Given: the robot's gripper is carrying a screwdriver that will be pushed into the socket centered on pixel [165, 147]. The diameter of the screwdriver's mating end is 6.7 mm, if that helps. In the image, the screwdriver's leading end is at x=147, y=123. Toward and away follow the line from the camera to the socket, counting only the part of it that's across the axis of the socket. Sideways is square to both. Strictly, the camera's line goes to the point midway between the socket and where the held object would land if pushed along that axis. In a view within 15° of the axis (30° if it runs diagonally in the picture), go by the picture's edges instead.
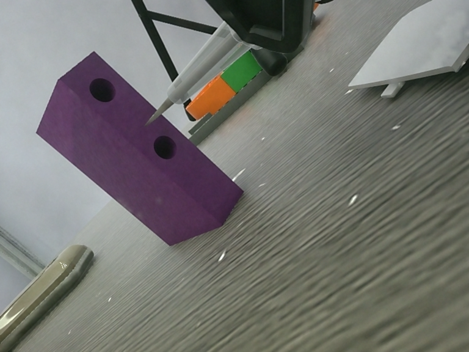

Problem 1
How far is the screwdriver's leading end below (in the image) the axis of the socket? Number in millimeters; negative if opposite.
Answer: -9.8
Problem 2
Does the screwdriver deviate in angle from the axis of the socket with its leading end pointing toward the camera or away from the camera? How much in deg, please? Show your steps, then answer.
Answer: Leading end at x=147, y=123
50 mm back along its center line: x=224, y=47
If it were straight, that would be at x=224, y=42
The difference has a component of 3.4 px toward the camera
At about 2.94 px/mm, that's 3.4 / 2.94 = 1.2 mm
Its tail end leans asin(1.2 / 50) = 1° that way, so its leading end points away from the camera
So: Away, 1°
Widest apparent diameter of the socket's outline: 25 px
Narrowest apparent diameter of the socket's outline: 21 px
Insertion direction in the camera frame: [-0.53, 0.29, 0.80]
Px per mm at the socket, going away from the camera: 2.5
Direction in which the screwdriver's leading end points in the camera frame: [-0.53, 0.26, 0.80]
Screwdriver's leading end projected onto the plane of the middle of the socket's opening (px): x=144, y=126
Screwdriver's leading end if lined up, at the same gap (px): x=168, y=144
